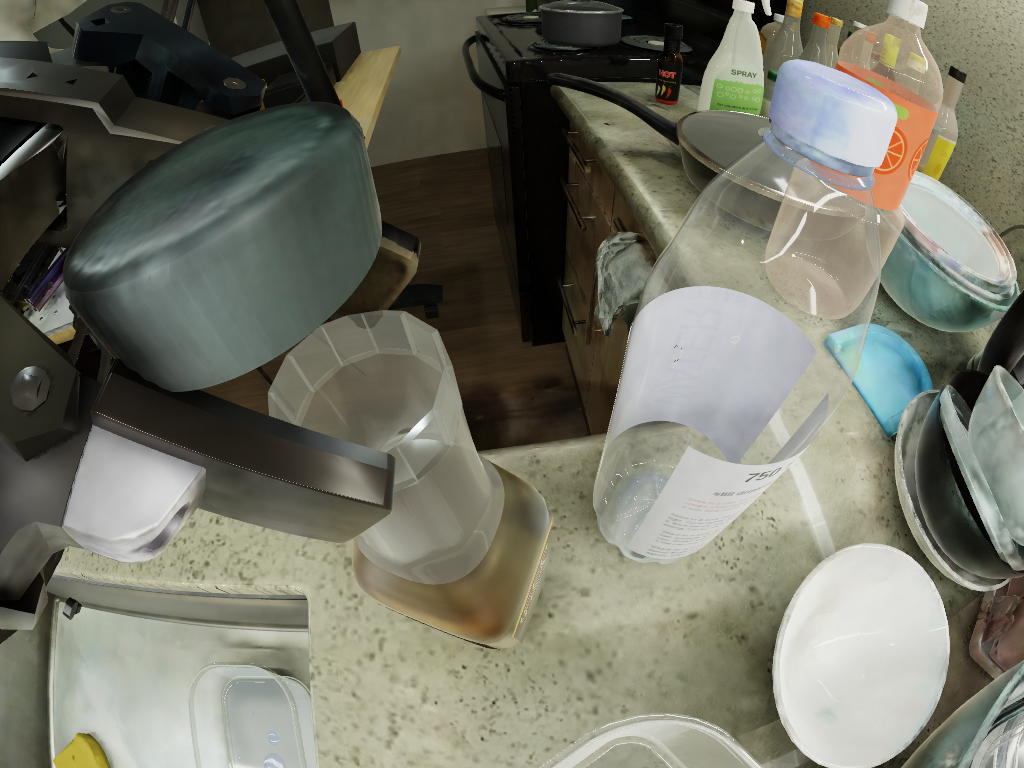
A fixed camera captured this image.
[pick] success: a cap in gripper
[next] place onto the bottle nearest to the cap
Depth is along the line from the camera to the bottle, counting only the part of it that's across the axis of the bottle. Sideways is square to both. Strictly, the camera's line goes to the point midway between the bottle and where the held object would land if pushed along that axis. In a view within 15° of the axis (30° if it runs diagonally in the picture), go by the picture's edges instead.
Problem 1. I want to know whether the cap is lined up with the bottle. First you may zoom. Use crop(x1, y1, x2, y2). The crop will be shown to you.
crop(0, 10, 600, 610)
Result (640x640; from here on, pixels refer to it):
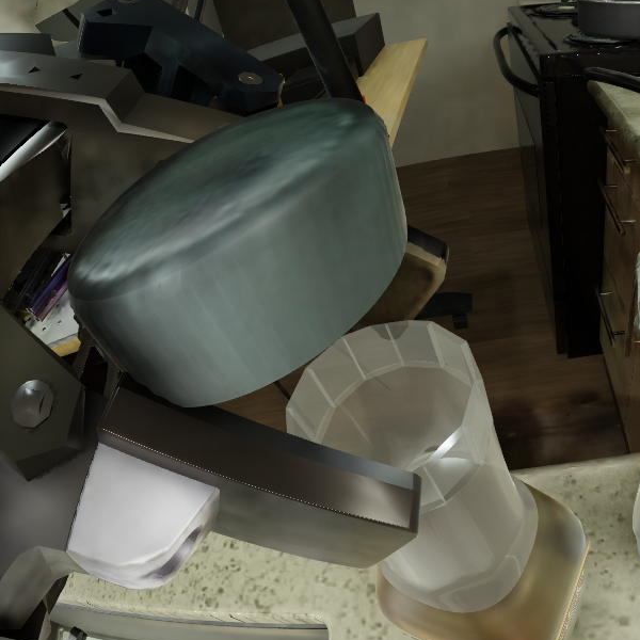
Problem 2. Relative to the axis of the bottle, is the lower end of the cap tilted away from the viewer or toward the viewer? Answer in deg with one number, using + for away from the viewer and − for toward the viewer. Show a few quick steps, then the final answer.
Lower end at (255, 275)
10 mm back along its center line: (223, 211)
If it were straight, that would be at (221, 211)
The difference has a component of 0.8 px toward the viewer
At about 2.84 px/mm, that's 0.8 / 2.84 = 0.3 mm
Its top leans asin(0.3 / 10) = 2° that way, so its lower end points away from the viewer
Final answer: 2
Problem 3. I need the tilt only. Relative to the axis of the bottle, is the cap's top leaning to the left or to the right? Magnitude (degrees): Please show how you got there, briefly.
Lower end at (255, 275)
10 mm back along its center line: (223, 211)
If it were straight, that would be at (221, 211)
The difference has a component of 1.5 px to the right
At about 8.54 px/mm, that's 1.5 / 8.54 = 0.2 mm
Its top leans asin(0.2 / 10) = 1° that way, so its lower end points to the left
Final answer: 1° right
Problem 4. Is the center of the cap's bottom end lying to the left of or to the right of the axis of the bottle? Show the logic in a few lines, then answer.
Lower end at (255, 275), bottle at (377, 394)
Gap along the axis ≈ 29.2 mm
Pushed straight on, it lands at (336, 408)
Its miss has a component of 41.9 px to the left
Scale that way ≈ 5.93 px/mm
Offset = 41.9 / 5.93 = 7.1 mm
Final answer: Left
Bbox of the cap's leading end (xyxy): [129, 187, 409, 409]
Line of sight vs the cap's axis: 60°
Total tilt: 2°
